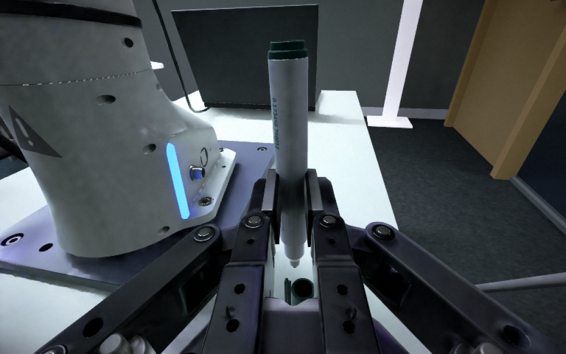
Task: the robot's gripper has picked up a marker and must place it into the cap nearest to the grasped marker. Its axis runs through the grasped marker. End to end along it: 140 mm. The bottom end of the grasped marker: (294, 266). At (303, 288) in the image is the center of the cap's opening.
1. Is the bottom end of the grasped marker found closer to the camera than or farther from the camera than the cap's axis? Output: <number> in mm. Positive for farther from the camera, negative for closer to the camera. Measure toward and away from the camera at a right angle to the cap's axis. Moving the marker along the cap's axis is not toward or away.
6

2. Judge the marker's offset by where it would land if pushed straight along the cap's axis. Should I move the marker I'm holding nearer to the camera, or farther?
I should move it nearer.

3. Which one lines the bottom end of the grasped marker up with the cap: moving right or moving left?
right

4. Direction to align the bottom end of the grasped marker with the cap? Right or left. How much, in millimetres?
right, 6 mm

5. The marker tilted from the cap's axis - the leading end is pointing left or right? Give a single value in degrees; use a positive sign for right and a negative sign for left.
1

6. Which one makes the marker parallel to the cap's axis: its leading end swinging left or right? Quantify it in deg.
left, 1 degree

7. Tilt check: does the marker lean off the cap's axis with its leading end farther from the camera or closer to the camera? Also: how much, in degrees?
0 degrees
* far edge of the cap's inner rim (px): (303, 279)
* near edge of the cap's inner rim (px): (303, 297)
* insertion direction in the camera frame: [0.03, 0.85, 0.53]
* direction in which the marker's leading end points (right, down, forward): [0.05, 0.85, 0.52]
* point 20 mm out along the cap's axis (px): (303, 271)
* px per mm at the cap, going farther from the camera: 1.3
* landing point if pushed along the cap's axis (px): (295, 280)
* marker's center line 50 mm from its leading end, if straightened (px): (294, 213)
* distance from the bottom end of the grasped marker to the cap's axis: 9 mm
